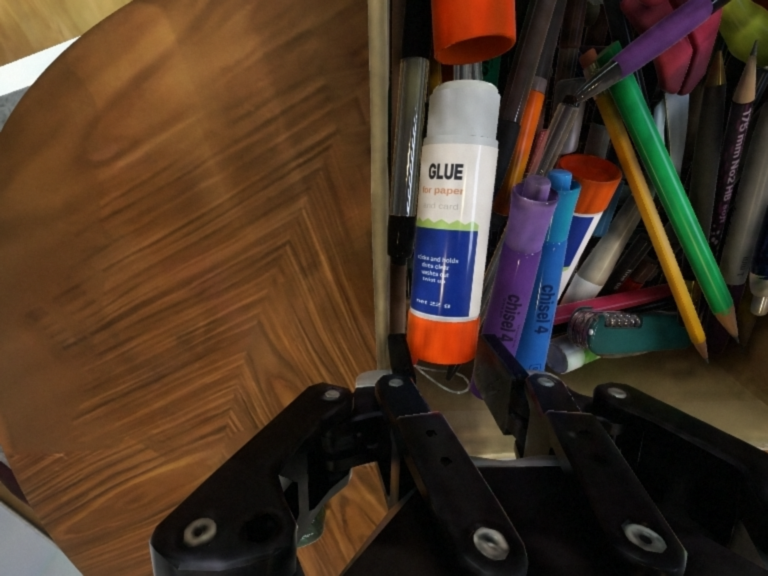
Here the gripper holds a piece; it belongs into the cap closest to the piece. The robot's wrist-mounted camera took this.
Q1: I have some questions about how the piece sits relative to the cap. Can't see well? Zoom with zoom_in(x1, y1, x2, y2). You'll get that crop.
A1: zoom_in(290, 0, 710, 420)
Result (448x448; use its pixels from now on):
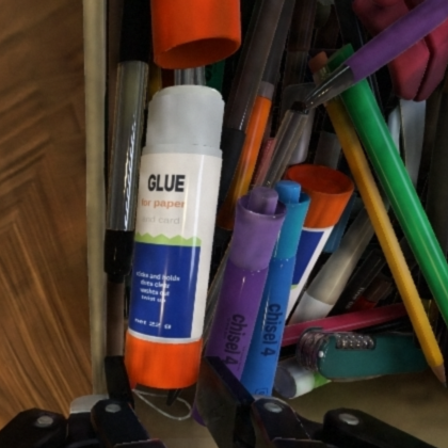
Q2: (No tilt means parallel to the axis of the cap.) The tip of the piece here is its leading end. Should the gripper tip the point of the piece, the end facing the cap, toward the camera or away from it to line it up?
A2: Toward the camera
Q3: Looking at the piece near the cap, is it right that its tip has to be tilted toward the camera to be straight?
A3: Yes
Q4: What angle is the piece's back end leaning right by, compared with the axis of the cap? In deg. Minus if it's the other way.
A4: -9
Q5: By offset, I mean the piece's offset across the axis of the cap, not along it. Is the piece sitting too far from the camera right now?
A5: No
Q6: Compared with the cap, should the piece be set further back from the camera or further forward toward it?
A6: Further back
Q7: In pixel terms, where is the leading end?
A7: (187, 94)
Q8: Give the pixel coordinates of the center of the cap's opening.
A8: (196, 54)
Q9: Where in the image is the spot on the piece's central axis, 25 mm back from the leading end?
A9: (180, 174)
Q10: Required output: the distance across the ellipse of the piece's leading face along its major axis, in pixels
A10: 70
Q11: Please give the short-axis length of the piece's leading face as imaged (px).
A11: 21
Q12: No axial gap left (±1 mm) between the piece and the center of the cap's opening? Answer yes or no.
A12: no
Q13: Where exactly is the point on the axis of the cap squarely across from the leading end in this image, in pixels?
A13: (199, 95)
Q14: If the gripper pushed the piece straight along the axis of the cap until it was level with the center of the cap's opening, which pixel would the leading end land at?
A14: (184, 53)
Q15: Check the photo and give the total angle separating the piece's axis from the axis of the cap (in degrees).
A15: 9
